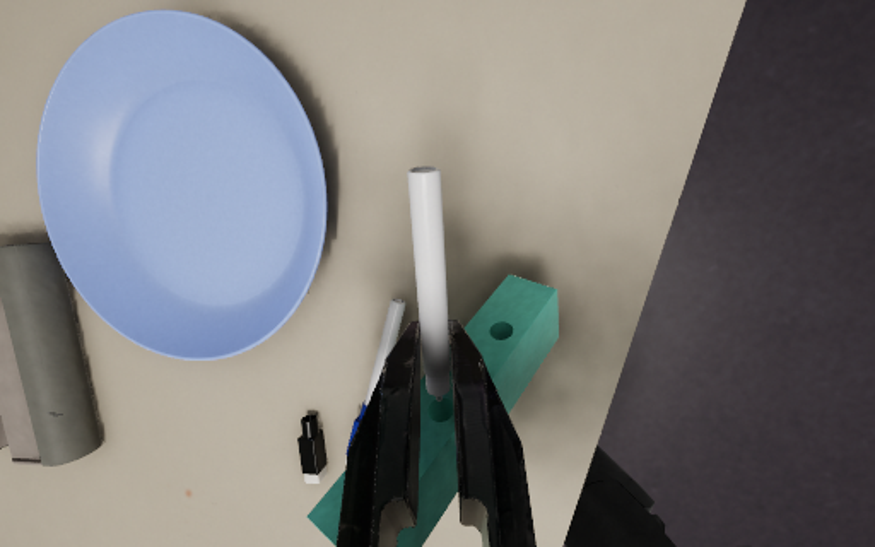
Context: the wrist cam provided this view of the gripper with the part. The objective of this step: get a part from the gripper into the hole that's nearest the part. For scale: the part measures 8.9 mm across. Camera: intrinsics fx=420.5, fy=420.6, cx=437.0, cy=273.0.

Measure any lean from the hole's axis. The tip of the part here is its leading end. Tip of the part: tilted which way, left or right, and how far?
12.3° to the left

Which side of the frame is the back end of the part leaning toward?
Right

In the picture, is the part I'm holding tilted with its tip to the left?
Yes

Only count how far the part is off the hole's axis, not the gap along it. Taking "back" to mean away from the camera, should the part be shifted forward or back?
back

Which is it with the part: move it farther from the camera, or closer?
Move it farther from the camera, 2.4 mm.

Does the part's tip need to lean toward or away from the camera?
It needs to lean away from the camera.

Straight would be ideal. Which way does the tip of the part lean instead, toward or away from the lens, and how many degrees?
Toward the lens, 10.9°
